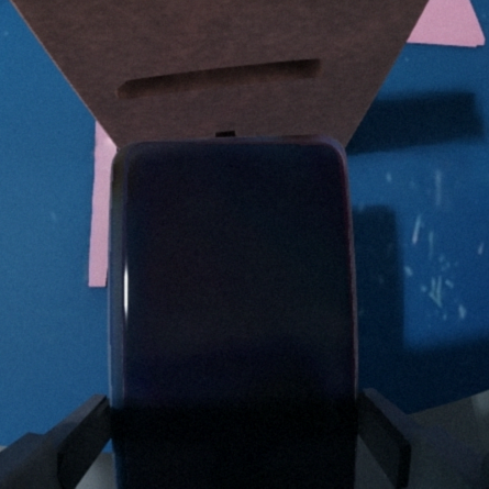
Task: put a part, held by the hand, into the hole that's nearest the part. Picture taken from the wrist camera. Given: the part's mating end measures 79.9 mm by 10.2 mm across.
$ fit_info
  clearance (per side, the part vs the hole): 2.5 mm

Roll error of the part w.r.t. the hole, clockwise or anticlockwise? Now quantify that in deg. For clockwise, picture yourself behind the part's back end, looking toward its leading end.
clockwise, 1°
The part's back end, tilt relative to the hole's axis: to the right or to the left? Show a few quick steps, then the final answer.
Leading end at (228, 137)
50 mm back along its center line: (231, 289)
If it were straight, that would be at (245, 288)
The difference has a component of 14.0 px to the left
At about 3.24 px/mm, that's 14.0 / 3.24 = 4.3 mm
Its back end leans asin(4.3 / 50) = 5° that way, so its leading end points to the right
Answer: left
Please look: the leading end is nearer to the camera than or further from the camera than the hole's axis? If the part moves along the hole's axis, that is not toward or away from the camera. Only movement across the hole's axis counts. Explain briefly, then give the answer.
Leading end at (228, 137), hole at (219, 78)
Gap along the axis ≈ 30.7 mm
Pushed straight in, it lands at (218, 60)
Its miss has a component of 17.6 px nearer to the camera
Scale that way ≈ 1.35 px/mm
Offset = 17.6 / 1.35 = 13.0 mm
Answer: nearer
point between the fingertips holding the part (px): (234, 417)
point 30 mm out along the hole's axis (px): (228, 149)
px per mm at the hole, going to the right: 2.6
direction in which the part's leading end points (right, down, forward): [-0.02, -0.96, 0.29]
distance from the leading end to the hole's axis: 13.1 mm
